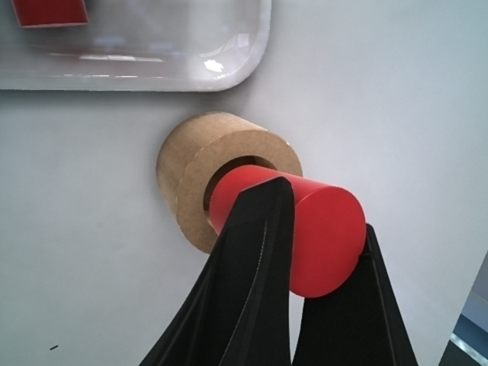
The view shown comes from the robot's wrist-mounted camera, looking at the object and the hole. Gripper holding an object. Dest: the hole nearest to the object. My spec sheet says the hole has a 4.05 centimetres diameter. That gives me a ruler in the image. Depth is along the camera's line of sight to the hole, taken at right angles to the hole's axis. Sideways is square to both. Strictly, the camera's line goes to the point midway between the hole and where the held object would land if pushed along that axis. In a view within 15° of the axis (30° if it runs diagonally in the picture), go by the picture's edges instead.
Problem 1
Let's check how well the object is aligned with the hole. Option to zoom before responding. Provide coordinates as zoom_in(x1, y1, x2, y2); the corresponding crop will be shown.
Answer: zoom_in(140, 120, 350, 330)
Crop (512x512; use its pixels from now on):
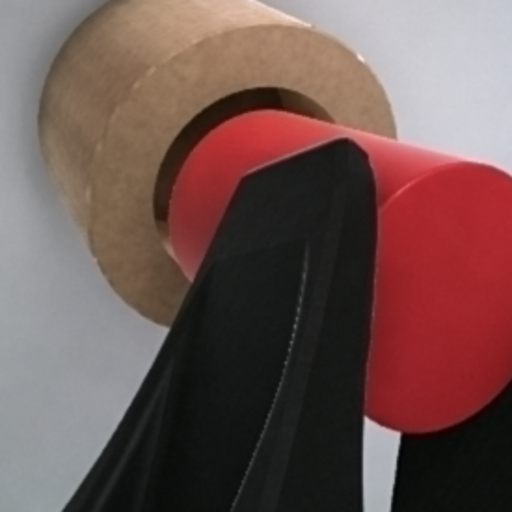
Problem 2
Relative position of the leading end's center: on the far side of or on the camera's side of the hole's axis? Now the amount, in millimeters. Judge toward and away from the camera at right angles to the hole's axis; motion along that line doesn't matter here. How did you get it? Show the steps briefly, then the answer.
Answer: Leading end at [260, 208], hole at [255, 189]
Gap along the axis ≈ 12.6 mm
Pushed straight in, it lands at [232, 181]
Its miss has a component of 21.6 px towards the camera
Scale that way ≈ 4.42 px/mm
Offset = 21.6 / 4.42 = 4.9 mm
So: 4.9 mm to the camera's side
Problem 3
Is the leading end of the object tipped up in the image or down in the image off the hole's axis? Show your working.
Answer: Leading end at [260, 208]
30 mm back along its center line: [361, 257]
If it were straight, that would be at [347, 291]
The difference has a component of 34.4 px up in the image
At about 6.97 px/mm, that's 34.4 / 6.97 = 4.9 mm
Its rear end leans asin(4.9 / 30) = 9° that way, so its leading end points down in the image
So: Down
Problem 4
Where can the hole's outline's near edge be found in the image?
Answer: [186, 124]
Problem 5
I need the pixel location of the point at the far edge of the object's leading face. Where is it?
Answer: [320, 263]
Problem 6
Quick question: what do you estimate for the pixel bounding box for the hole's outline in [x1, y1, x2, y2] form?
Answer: [153, 86, 347, 283]
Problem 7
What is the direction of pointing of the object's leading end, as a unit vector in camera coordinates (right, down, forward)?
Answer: [-0.47, -0.18, 0.86]
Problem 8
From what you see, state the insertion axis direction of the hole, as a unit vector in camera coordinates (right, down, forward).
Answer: [-0.41, -0.34, 0.85]
